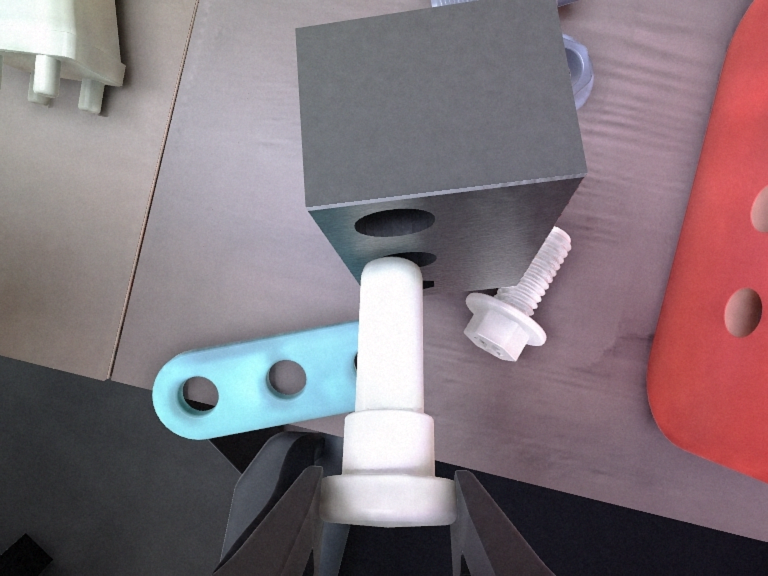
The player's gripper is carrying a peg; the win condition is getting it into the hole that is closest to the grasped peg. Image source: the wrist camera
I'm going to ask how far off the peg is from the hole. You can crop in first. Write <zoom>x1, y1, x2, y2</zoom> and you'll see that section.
<zoom>200, 180, 500, 480</zoom>
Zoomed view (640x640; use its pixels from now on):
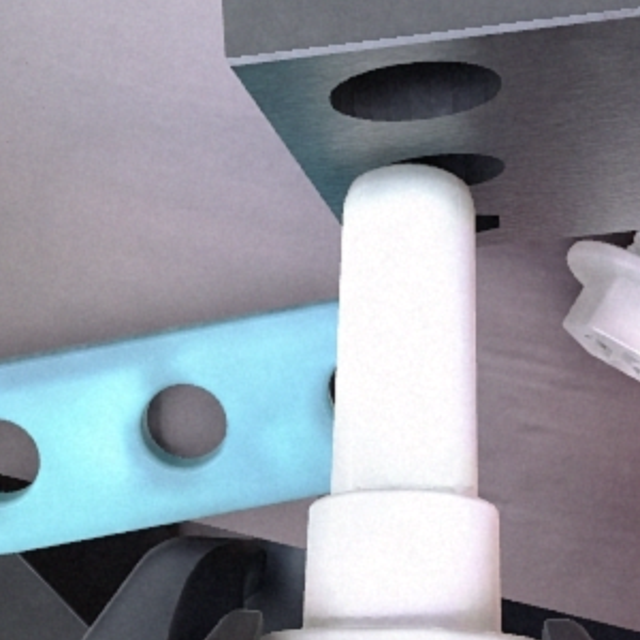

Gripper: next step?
Swing the peg's tail end 5° to the right and 13° further from the camera, pivoting on its leading end. Move the peg 3 mm to the right and 3 mm further from the camera. Then slide it straight in.

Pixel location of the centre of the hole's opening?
[437, 173]

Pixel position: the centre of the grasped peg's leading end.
[409, 185]

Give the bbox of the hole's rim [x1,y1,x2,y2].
[369, 153, 505, 192]

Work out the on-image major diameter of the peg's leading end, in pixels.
121

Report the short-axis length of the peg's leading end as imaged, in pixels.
56

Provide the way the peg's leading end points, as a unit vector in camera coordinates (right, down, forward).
[0.02, -0.91, 0.42]

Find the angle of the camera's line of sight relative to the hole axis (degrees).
75

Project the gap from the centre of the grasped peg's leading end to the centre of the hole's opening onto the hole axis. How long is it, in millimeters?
2 mm

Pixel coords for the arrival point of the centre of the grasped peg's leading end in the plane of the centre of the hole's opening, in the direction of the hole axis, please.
[407, 170]

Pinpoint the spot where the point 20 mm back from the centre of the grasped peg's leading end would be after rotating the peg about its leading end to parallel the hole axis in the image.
[425, 364]

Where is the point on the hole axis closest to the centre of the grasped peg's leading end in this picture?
[438, 189]

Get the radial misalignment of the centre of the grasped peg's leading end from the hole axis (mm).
4
